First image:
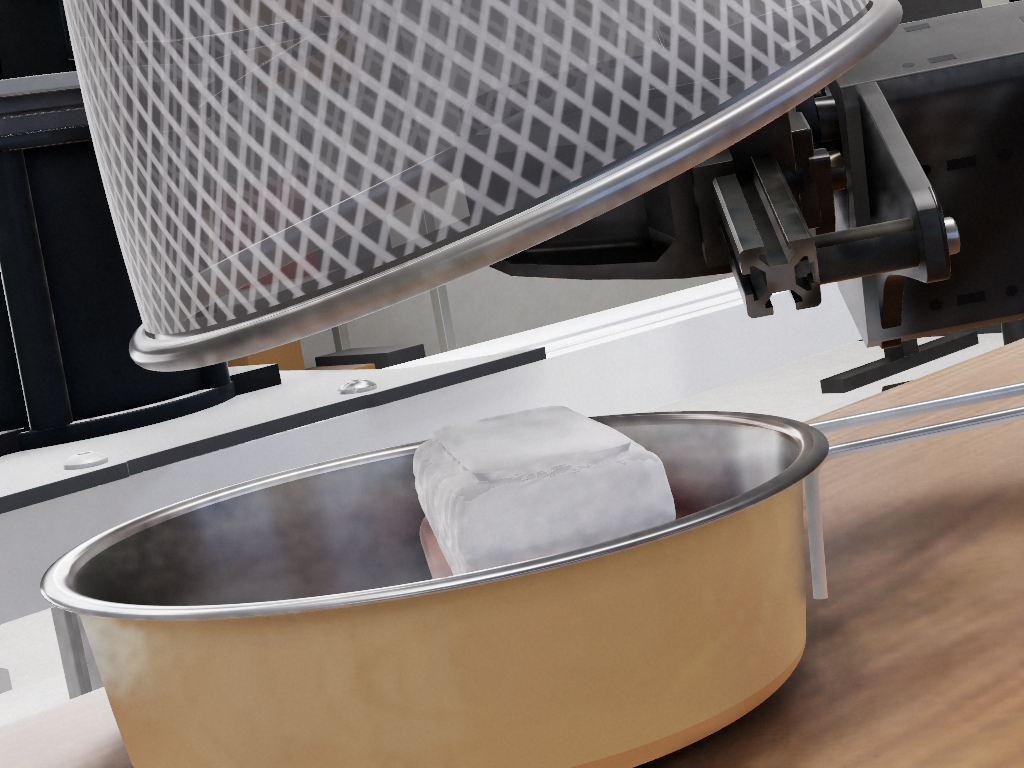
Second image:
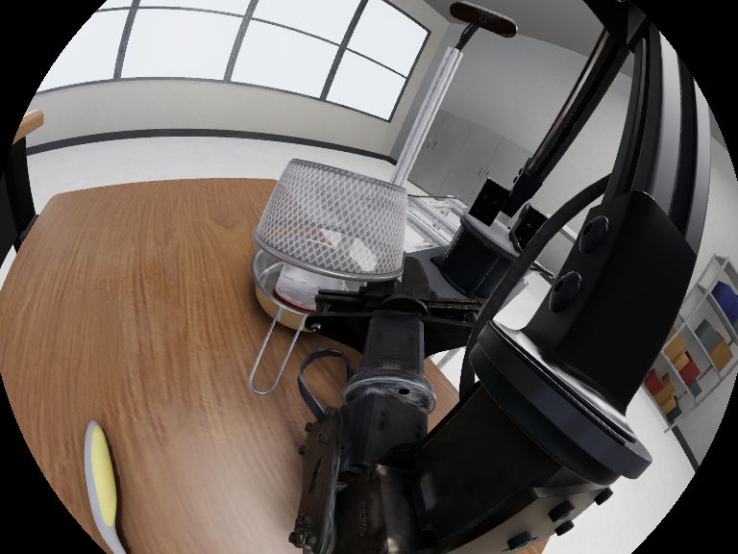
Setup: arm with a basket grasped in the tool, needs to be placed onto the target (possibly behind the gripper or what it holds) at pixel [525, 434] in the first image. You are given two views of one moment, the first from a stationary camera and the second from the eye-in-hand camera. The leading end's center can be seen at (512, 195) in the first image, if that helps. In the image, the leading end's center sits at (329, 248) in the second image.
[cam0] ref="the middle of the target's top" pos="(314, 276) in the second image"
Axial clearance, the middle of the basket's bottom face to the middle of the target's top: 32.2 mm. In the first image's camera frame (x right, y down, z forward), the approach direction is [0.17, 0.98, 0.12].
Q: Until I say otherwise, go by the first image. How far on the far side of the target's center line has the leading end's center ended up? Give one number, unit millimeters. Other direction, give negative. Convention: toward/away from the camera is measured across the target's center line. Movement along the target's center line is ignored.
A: 4.5
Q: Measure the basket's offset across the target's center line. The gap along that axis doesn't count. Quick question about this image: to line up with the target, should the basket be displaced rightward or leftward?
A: It should be displaced leftward.
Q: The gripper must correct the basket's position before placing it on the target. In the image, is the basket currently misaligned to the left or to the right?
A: To the right
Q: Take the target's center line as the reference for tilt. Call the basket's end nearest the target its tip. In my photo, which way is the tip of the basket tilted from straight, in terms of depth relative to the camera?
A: Away from the camera
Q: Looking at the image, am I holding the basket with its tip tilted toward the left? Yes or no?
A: No
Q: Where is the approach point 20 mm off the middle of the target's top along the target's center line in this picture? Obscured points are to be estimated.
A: (500, 290)
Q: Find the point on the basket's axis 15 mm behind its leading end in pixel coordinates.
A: (466, 93)
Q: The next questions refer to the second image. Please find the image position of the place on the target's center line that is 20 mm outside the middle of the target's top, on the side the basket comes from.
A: (320, 256)
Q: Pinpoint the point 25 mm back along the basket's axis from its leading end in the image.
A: (338, 214)
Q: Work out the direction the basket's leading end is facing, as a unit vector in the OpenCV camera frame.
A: [-0.28, 0.90, 0.34]
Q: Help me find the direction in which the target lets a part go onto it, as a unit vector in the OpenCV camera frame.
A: [-0.36, 0.75, 0.56]
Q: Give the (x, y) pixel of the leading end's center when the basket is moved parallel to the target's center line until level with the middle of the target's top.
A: (318, 281)
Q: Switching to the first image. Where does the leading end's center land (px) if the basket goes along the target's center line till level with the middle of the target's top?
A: (551, 424)
